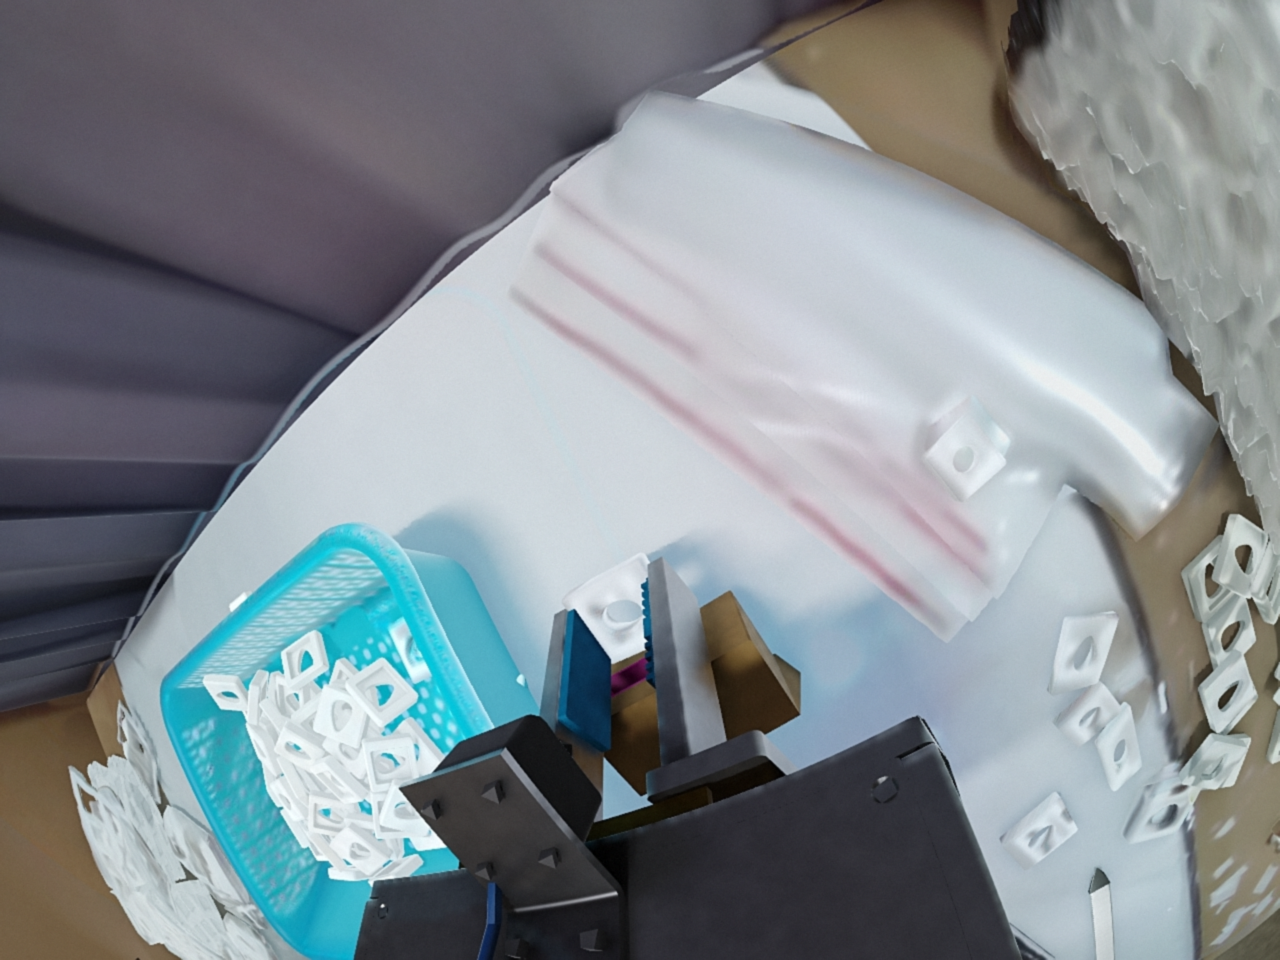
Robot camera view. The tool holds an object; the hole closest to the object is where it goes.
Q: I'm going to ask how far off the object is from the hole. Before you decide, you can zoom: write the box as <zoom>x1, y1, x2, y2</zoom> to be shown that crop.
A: <zoom>540, 500, 770, 730</zoom>
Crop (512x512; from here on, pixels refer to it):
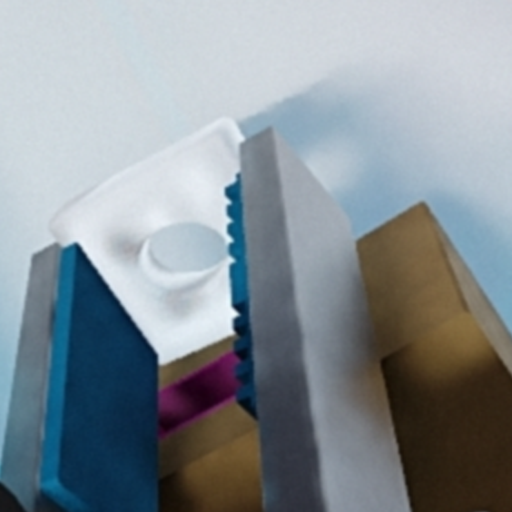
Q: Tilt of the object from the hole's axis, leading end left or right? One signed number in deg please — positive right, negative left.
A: -1
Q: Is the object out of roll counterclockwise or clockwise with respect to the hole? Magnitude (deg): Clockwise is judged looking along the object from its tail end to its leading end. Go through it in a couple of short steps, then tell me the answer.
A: Across its leading end, its midline runs from (163,357) to (322,286)
Matched to the hole, that would run from (159,368) to (323,275)
So it's rolled about 14° clockwise
Answer: 14° clockwise
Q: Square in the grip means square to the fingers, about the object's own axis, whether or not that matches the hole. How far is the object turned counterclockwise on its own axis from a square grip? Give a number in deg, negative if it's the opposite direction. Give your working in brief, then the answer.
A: Across its leading end, its midline runs from (163,357) to (322,286)
Square in the fingers, that would run from (161,361) to (323,282)
So it's rolled about 5° clockwise
Answer: -5
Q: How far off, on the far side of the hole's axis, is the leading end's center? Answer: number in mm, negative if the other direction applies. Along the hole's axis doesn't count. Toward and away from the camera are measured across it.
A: 0.5
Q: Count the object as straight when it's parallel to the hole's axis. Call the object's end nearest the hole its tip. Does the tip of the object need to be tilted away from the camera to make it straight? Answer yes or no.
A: yes
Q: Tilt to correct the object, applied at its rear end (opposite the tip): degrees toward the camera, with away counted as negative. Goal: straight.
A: 4°
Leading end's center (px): (240,323)
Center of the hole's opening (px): (240,370)
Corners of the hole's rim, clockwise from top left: (142,403), (340,292), (348,331), (138,446)
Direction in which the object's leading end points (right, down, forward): [0.54, 0.84, 0.10]
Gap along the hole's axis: 6.3 mm
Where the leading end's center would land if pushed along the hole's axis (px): (262,352)
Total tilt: 4°
